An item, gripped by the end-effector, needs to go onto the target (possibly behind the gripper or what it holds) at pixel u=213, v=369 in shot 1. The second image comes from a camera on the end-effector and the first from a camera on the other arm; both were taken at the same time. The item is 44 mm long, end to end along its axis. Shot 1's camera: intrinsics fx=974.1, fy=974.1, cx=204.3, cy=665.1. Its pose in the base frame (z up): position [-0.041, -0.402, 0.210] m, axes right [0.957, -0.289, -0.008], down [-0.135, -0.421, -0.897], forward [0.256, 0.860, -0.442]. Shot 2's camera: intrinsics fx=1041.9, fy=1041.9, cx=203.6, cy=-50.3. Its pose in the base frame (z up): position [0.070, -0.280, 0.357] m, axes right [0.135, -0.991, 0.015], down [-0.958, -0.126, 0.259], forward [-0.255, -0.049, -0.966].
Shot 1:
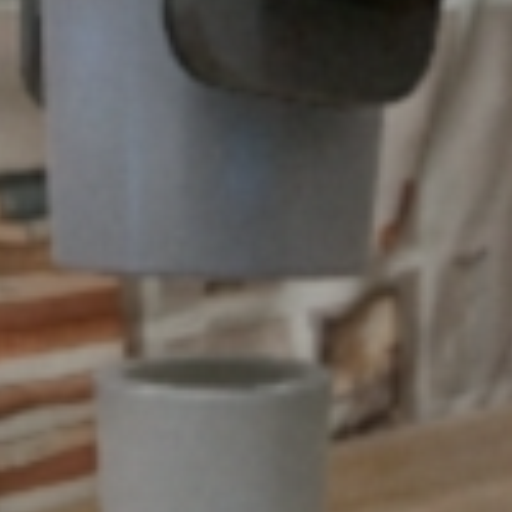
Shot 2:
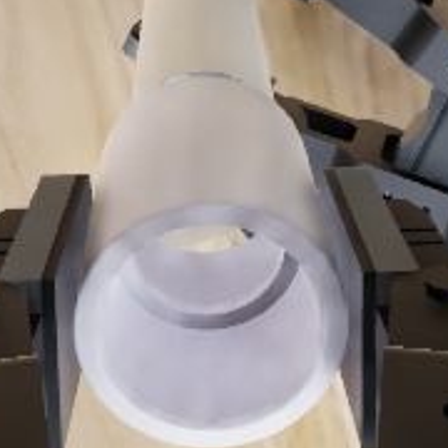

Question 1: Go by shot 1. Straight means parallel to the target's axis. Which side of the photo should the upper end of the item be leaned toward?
The left.
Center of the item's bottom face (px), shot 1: (211, 268)
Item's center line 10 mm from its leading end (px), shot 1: (213, 164)
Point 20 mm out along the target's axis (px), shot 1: (212, 170)
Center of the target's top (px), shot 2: (204, 144)
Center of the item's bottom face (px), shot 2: (204, 173)
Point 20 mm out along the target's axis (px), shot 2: (206, 201)
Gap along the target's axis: 11 mm
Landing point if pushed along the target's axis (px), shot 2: (203, 145)
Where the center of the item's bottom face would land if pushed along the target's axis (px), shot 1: (211, 369)
